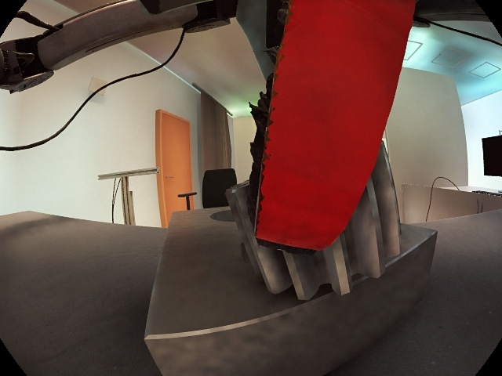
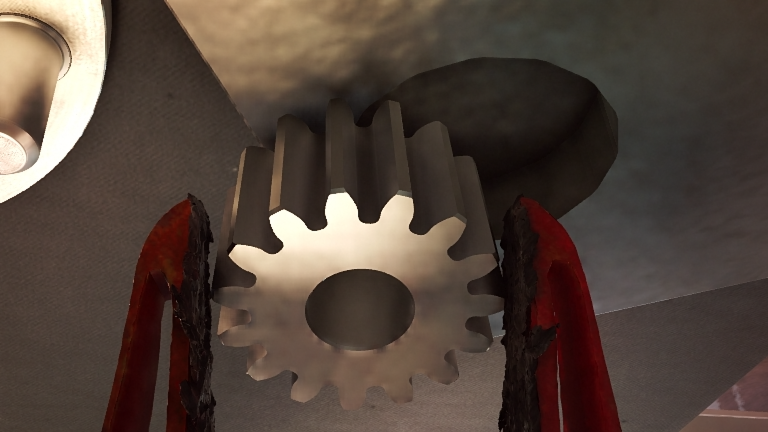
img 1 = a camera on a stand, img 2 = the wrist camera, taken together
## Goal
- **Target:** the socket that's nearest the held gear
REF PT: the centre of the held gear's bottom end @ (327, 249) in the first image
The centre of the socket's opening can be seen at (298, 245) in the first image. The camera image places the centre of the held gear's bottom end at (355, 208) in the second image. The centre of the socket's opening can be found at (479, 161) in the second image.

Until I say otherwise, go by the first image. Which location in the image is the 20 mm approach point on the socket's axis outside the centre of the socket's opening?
(297, 194)
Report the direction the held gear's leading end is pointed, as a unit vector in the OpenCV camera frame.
[0.33, 0.94, 0.08]
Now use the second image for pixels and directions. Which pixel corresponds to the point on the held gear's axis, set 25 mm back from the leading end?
(360, 310)
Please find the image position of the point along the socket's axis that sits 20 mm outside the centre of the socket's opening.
(497, 258)
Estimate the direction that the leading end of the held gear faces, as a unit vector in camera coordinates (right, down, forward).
[-0.05, -0.59, 0.81]
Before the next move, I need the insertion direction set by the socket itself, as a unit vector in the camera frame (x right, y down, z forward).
[-0.07, -0.79, 0.61]
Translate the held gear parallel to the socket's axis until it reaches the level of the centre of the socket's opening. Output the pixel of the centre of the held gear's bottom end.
(354, 180)
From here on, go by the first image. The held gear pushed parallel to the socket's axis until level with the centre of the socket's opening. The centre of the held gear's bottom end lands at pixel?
(326, 268)
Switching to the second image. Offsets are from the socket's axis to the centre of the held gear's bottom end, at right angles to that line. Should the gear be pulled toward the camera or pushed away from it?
pulled
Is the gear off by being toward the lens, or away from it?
Away from the lens, 1 mm.
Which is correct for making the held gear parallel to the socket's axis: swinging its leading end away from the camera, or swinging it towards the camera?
Towards
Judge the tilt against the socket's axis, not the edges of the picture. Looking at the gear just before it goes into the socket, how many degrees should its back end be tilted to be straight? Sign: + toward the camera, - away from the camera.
-16°
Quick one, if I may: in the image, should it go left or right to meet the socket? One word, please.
right
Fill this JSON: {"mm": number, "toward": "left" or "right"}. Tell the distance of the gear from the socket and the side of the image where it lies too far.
{"mm": 22, "toward": "left"}
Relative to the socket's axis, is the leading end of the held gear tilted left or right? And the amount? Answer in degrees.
Left, 1°
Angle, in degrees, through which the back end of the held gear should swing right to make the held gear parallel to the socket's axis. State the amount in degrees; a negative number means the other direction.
-1
